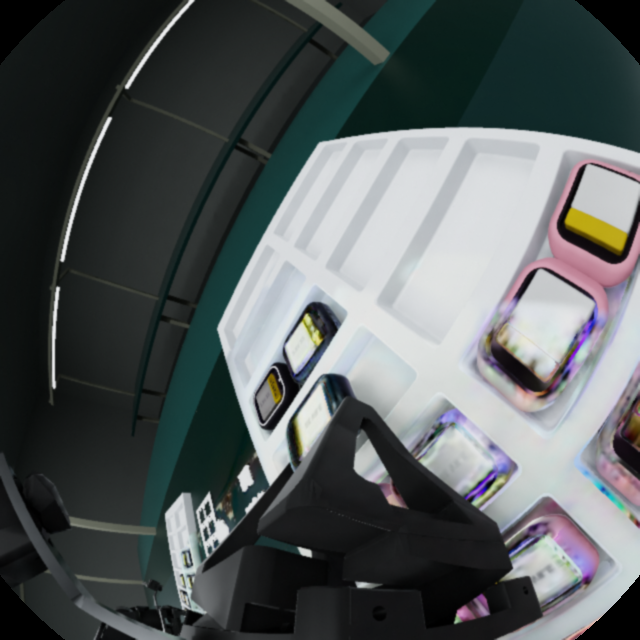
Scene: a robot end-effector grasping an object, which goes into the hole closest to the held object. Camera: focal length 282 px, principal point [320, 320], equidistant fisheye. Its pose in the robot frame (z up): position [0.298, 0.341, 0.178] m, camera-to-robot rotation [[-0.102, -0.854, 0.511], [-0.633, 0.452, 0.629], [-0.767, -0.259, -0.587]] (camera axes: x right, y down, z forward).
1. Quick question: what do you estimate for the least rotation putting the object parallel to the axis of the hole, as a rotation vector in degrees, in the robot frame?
[7, -12, 0]
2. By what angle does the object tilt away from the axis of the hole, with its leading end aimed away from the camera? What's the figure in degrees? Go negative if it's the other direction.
-9
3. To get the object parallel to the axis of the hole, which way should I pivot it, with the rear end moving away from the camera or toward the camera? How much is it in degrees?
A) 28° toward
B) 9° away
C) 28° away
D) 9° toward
D
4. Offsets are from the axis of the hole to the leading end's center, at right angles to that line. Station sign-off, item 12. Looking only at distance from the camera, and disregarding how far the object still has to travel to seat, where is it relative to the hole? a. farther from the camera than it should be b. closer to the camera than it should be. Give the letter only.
b
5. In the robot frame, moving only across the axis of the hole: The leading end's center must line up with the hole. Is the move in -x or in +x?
+x
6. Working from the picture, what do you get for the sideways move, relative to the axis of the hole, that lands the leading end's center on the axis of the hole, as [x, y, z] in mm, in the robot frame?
[1.4, 8.9, 0.0]
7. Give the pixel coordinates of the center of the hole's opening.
[326, 429]
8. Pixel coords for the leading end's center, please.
[329, 428]
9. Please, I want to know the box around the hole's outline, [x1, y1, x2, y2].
[270, 319, 419, 515]
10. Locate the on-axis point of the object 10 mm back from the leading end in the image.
[313, 424]
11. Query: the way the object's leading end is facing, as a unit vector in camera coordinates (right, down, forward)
[0.84, 0.38, 0.39]
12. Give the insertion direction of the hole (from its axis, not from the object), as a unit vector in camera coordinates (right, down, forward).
[0.77, 0.26, 0.59]
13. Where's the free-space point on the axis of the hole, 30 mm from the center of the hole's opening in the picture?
[279, 427]
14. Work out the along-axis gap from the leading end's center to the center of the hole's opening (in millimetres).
6 mm
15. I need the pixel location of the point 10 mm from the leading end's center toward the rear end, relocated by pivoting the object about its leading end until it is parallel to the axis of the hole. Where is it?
[314, 428]
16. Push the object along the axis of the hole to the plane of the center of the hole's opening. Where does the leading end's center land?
[337, 428]
